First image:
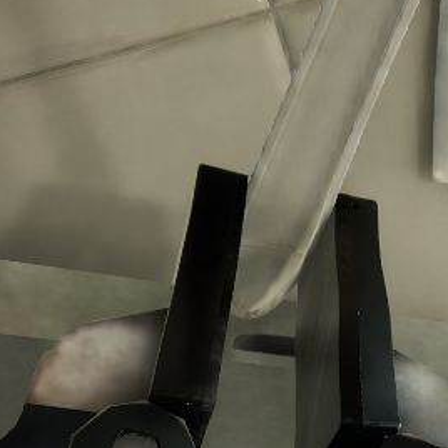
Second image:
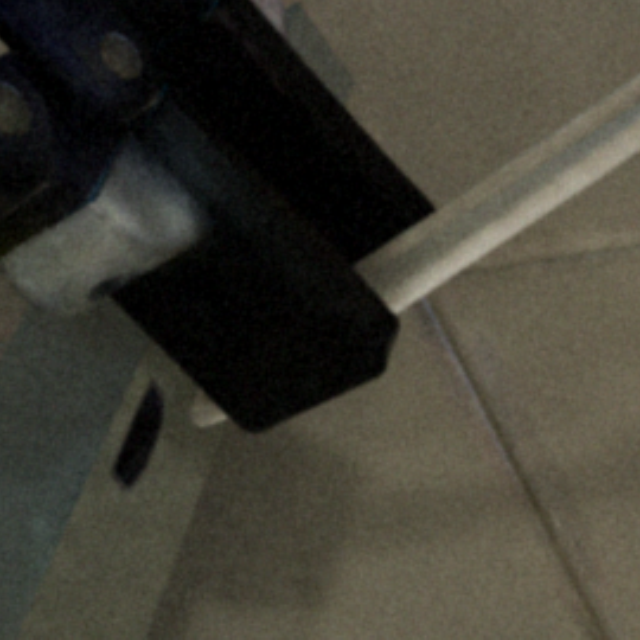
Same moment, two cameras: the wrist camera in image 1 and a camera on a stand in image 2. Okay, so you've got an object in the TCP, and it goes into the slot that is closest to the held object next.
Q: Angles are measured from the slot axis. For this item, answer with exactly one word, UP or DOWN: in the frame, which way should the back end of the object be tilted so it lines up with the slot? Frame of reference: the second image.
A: DOWN

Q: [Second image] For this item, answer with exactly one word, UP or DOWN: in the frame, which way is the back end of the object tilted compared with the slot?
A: UP

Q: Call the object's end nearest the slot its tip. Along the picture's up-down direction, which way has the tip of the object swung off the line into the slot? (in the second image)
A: Downward

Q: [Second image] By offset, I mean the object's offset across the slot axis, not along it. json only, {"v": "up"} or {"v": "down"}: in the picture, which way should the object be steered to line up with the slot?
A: {"v": "down"}

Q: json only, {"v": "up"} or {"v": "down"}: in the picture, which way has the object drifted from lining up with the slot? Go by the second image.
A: {"v": "up"}

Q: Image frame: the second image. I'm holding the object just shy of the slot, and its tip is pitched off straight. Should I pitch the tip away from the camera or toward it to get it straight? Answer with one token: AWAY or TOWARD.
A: TOWARD

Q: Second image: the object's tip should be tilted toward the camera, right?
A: yes

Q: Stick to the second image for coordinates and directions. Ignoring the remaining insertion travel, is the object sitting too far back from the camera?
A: Yes.

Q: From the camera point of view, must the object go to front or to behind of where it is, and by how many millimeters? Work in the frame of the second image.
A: To front, 8 mm

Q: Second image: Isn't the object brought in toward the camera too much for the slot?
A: No
